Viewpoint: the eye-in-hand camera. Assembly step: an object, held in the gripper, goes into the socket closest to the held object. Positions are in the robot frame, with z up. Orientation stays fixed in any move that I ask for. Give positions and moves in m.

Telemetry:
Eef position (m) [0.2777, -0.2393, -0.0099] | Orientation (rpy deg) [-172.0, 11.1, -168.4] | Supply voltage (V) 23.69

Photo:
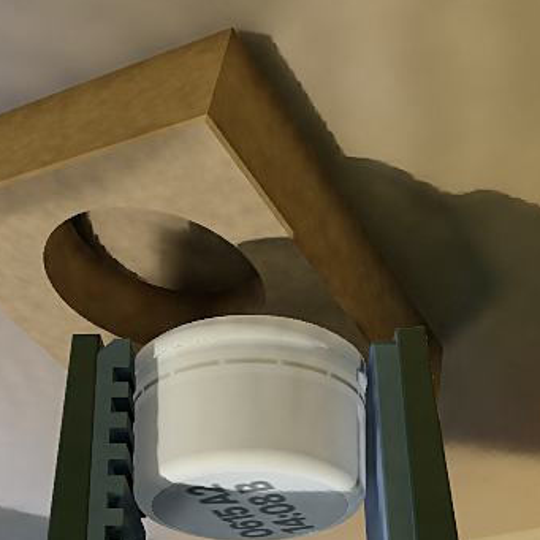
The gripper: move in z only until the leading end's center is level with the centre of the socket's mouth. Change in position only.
[0.0000, 0.0000, -0.0119]
